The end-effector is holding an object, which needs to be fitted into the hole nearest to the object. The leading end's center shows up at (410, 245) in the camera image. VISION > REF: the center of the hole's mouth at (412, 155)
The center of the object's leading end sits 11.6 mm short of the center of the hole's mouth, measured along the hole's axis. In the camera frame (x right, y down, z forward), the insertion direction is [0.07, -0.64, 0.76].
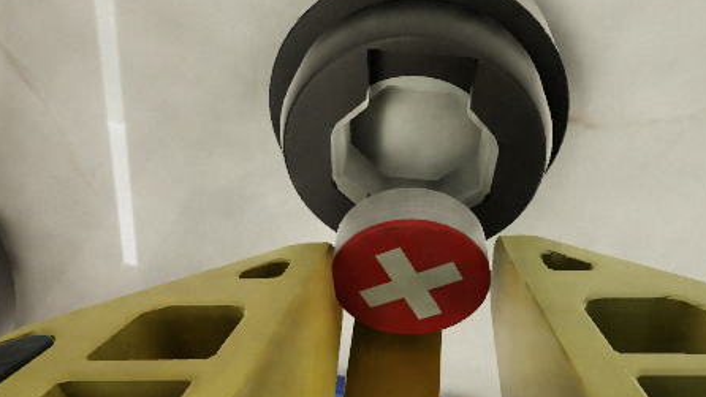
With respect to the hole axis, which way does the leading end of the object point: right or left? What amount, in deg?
3 degrees left
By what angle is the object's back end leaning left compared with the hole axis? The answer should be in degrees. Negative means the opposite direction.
-3
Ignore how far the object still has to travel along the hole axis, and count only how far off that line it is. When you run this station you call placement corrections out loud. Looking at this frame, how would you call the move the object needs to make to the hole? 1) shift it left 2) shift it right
1
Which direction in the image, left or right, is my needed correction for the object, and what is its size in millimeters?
Left, 0.7 mm
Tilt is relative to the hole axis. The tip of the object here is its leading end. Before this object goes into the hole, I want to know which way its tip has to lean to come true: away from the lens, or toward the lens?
Toward the lens
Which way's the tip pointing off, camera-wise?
Away from the camera.
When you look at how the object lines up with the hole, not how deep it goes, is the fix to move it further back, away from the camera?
No
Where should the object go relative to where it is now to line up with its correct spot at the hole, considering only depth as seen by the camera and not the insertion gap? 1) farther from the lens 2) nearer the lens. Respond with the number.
2
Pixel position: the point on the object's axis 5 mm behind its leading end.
(410, 269)
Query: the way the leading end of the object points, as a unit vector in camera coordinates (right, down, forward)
[0.02, -0.62, 0.78]
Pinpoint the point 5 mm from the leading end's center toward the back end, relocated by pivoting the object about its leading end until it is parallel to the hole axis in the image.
(408, 270)
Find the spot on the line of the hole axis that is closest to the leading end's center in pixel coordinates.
(408, 203)
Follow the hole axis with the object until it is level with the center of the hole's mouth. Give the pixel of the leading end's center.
(414, 196)
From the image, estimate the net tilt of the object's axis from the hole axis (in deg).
4
